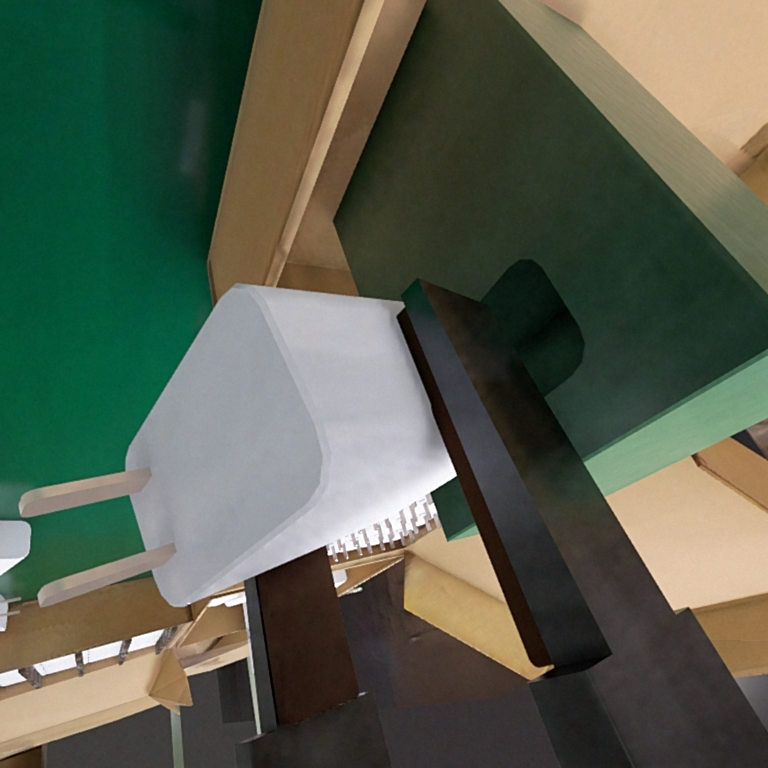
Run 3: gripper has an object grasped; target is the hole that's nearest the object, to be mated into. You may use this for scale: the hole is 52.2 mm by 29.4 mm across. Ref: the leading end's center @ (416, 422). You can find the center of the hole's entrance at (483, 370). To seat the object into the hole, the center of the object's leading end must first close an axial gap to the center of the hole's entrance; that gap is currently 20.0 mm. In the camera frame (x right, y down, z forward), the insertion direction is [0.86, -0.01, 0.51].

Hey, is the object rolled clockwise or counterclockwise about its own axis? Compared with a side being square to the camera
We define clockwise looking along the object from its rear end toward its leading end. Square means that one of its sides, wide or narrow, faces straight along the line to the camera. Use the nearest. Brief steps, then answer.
Across its leading end, its midline runs from (387, 368) to (449, 480)
Square to the camera, that would run from (403, 358) to (430, 486)
So it's rolled about 21° counterclockwise
So: Counterclockwise
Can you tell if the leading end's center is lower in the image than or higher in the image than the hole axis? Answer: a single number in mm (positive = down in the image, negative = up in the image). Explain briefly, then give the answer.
Leading end at (416, 422), hole at (483, 370)
Gap along the axis ≈ 20.0 mm
Pushed straight in, it lands at (485, 417)
Its miss has a component of 46.6 px down in the image
Scale that way ≈ 4.18 px/mm
Offset = 46.6 / 4.18 = 11.1 mm
So: +11.1
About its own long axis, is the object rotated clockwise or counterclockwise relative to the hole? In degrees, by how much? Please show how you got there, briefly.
Across its leading end, its midline runs from (387, 368) to (449, 480)
Matched to the hole, that would run from (386, 368) to (449, 480)
So it's rolled about 1° clockwise
So: 1° clockwise
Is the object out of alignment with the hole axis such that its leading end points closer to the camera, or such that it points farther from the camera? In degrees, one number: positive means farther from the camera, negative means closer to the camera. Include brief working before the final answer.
If it were straight, the object would be seen about 55° from end-on
It's seen about 38° from end-on
Its rear end leans 55 - 38 = 17° closer to the camera, so its leading end points farther from the camera
So: +17
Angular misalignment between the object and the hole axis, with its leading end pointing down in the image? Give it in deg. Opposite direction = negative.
-4
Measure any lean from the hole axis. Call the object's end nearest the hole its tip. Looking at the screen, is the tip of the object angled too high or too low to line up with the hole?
Too high
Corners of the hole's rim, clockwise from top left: (527, 244), (597, 355), (448, 472), (413, 380)
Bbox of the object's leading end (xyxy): [334, 309, 533, 516]
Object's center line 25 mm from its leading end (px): (331, 439)
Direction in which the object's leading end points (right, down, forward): [0.66, -0.06, 0.75]
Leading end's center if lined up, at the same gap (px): (415, 370)
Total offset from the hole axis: 11.1 mm
